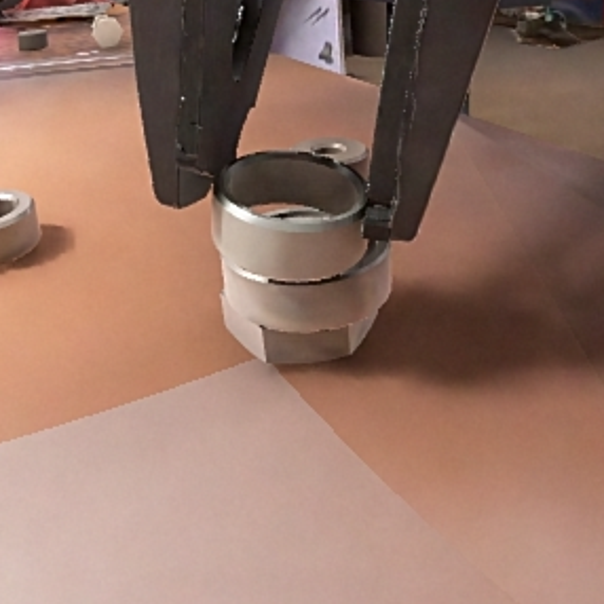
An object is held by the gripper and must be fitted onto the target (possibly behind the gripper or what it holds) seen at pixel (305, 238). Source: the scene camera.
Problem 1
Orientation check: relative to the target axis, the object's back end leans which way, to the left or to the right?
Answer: Right
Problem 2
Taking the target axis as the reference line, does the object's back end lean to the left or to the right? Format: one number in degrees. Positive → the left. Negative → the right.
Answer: -8.2
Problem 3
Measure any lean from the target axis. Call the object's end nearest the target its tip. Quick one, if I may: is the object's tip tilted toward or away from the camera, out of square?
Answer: Away
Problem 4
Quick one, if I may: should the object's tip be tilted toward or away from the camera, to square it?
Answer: Toward
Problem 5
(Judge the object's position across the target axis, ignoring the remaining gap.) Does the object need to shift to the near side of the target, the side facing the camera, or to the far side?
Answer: far
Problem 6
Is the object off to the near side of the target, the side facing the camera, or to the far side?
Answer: near
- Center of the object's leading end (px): (289, 237)
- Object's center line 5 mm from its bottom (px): (292, 199)
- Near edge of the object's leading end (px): (291, 285)
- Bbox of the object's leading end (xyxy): [212, 199, 366, 284]
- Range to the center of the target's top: 8.2 cm
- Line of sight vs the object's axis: 57.0°
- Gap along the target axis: 3.8 mm
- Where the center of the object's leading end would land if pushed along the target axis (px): (292, 267)
